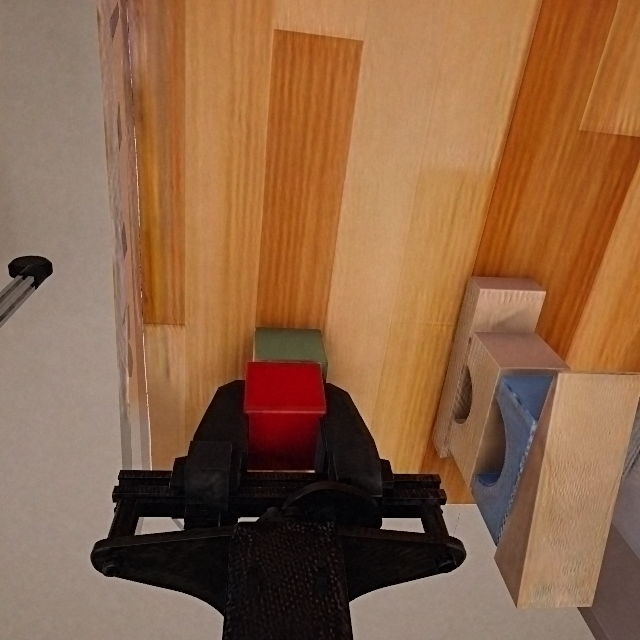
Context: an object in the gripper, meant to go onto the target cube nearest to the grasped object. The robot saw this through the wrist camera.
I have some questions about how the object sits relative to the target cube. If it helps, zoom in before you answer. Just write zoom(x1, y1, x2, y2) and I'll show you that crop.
zoom(200, 300, 390, 490)
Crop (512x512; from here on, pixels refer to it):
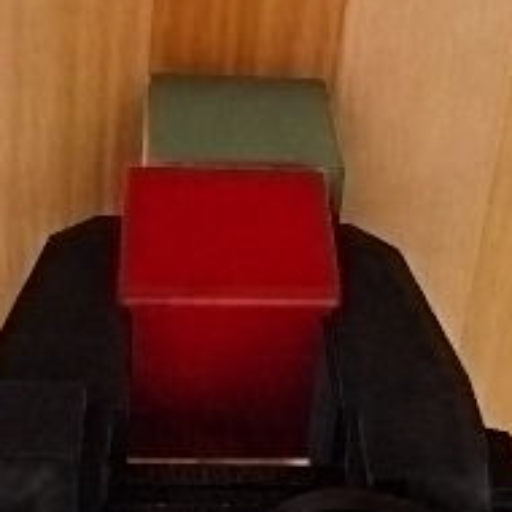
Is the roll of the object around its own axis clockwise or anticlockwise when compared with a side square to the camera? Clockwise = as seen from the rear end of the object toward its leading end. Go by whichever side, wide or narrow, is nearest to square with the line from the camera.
clockwise
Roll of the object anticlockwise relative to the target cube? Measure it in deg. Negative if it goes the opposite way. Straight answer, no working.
1
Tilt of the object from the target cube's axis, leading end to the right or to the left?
right
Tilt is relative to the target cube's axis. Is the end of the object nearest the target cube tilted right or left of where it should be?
right
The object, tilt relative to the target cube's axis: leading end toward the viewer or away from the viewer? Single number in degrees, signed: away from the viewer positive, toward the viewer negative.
-3
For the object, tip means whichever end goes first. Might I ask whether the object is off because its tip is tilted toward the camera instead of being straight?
Yes
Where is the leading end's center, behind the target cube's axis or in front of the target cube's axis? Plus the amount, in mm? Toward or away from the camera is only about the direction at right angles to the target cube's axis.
in front, 2.4 mm
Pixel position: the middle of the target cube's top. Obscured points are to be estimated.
(240,250)
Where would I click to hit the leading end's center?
(220,246)
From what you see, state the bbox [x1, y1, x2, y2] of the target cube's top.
[136, 161, 348, 333]
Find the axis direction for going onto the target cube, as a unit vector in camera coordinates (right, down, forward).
[-0.11, -0.45, 0.89]
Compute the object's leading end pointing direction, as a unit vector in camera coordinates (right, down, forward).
[-0.08, -0.51, 0.86]
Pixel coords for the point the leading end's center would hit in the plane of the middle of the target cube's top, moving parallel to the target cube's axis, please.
(220,239)
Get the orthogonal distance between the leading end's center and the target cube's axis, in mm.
3.7 mm
